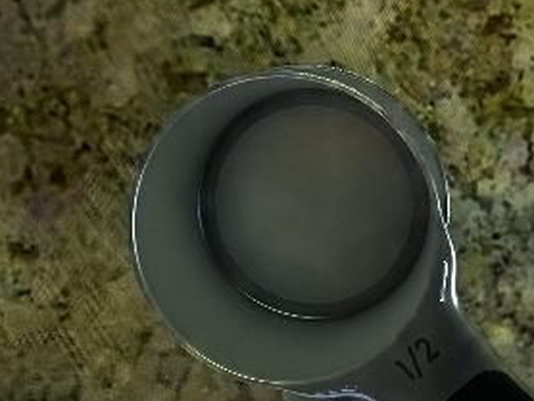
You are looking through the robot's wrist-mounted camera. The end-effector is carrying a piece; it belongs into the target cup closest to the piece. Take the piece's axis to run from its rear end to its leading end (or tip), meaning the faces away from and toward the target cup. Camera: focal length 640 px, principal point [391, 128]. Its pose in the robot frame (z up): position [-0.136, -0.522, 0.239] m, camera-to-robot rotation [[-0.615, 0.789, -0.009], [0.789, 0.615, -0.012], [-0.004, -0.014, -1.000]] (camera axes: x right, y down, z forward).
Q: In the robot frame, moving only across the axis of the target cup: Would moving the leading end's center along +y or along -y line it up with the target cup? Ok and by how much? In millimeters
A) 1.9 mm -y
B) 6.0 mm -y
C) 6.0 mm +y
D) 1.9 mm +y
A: A
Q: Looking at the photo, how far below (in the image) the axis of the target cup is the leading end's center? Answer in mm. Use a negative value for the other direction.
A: -2.4
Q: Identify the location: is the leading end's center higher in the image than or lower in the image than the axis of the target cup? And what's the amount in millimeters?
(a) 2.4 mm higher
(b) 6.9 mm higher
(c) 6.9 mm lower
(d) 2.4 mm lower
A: a
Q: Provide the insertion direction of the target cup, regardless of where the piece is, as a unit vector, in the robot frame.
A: [0.00, 0.00, -1.00]
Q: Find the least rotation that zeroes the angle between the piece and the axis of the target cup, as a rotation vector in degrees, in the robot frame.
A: [-1, -6, 0]
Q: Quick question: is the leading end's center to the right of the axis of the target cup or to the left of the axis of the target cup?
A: right
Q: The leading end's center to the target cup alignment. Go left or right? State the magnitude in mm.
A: left, 4.3 mm
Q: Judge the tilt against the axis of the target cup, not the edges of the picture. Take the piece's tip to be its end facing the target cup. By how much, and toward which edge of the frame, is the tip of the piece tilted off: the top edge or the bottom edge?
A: 4° toward the top edge
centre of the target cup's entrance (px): [305, 207]
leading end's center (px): [313, 204]
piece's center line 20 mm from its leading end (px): [296, 219]
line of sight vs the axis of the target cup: 10°
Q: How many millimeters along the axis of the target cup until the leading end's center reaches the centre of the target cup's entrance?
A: Hard to tell when looking along the axis: roughly 3 to 24 mm. A side view would settle it.
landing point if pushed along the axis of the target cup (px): [319, 199]
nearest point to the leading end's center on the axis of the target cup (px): [297, 213]
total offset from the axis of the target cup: 4.9 mm
